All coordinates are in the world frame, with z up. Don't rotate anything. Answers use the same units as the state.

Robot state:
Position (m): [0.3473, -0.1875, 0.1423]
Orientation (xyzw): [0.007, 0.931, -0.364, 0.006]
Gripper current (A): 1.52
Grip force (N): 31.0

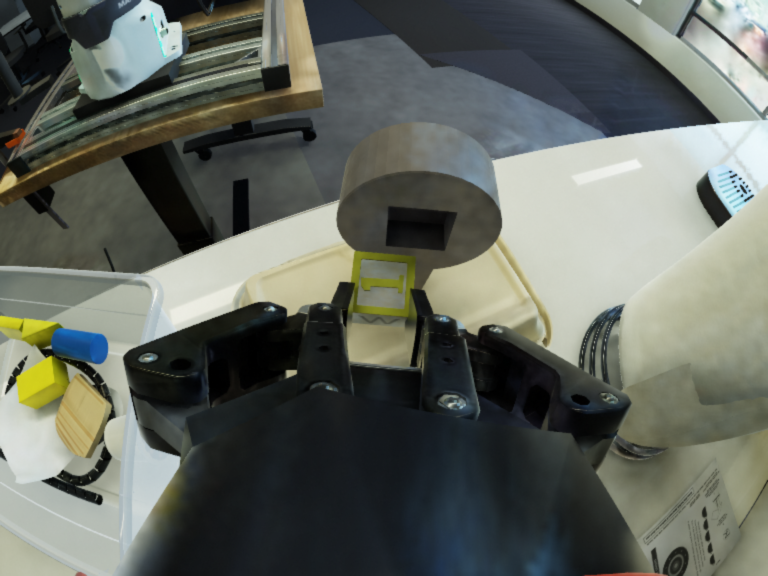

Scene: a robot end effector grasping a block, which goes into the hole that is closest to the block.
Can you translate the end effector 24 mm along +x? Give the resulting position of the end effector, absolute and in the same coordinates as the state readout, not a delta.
[0.3713, -0.1875, 0.1423]
